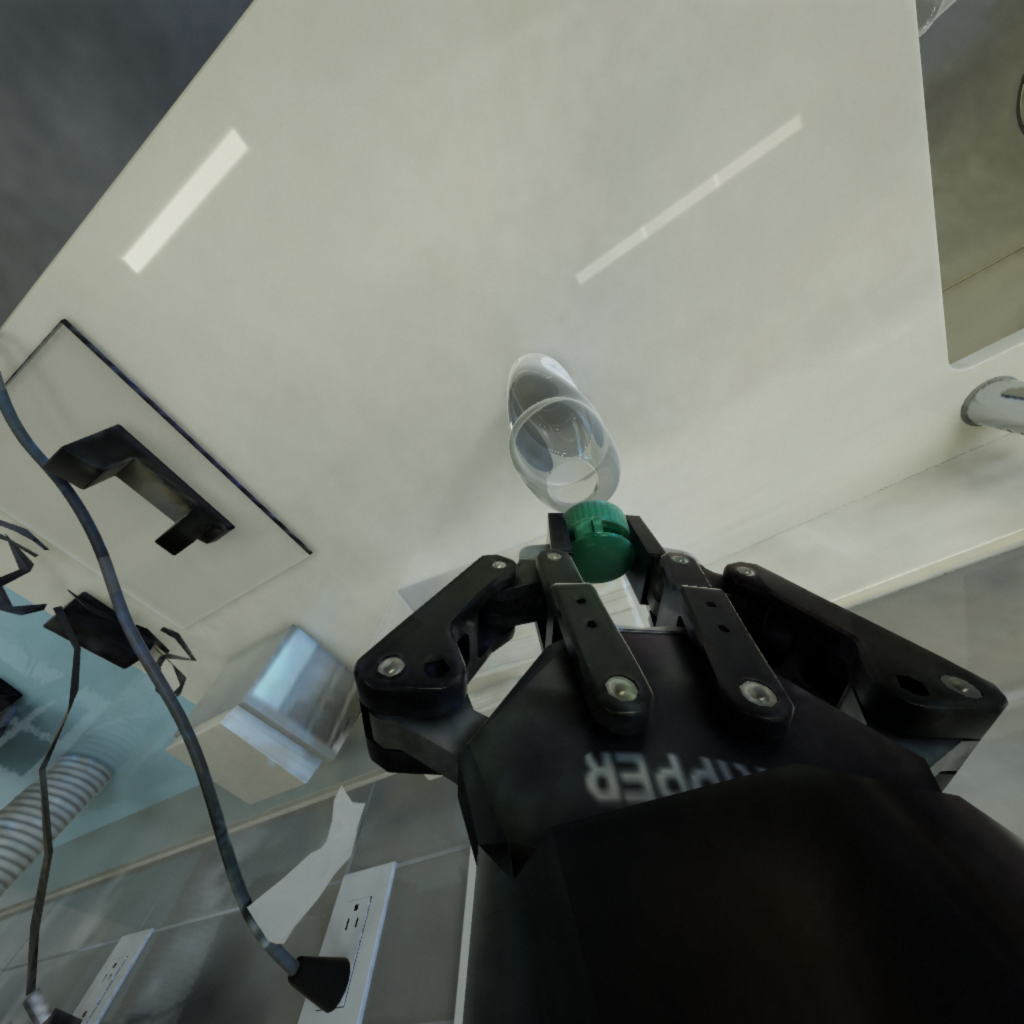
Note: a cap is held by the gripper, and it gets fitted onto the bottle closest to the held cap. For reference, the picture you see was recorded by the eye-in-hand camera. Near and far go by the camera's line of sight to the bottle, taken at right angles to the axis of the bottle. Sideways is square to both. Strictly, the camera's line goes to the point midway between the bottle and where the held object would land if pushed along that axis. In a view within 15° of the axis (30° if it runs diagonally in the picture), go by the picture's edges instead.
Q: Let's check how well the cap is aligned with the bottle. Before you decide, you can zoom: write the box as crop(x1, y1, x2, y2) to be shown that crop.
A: crop(490, 420, 690, 620)
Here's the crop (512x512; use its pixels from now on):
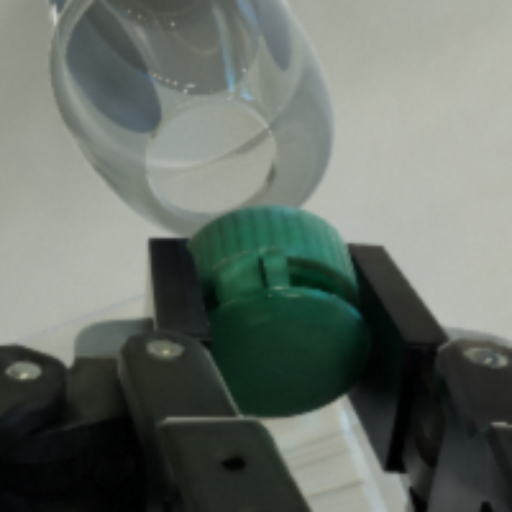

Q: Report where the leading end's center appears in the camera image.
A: (261, 272)

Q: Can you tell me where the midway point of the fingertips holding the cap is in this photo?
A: (255, 293)

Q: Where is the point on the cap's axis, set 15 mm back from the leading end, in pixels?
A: (273, 335)

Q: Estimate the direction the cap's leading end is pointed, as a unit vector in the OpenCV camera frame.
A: [0.03, -0.63, 0.77]

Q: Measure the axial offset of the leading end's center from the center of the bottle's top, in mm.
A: 18.9

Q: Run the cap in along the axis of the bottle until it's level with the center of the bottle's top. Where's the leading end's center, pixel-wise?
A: (244, 221)

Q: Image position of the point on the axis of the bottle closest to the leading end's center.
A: (222, 202)

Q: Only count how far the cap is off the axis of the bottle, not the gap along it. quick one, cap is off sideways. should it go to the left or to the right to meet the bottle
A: to the left

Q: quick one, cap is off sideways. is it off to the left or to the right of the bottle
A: to the right

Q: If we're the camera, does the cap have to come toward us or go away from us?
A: toward us

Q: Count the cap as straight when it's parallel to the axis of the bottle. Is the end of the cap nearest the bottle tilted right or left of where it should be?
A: right

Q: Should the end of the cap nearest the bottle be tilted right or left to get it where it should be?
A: left

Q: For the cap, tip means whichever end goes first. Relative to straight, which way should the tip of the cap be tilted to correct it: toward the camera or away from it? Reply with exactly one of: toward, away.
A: away

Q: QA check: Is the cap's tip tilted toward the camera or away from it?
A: The tip is tilted 10.0° toward the camera.
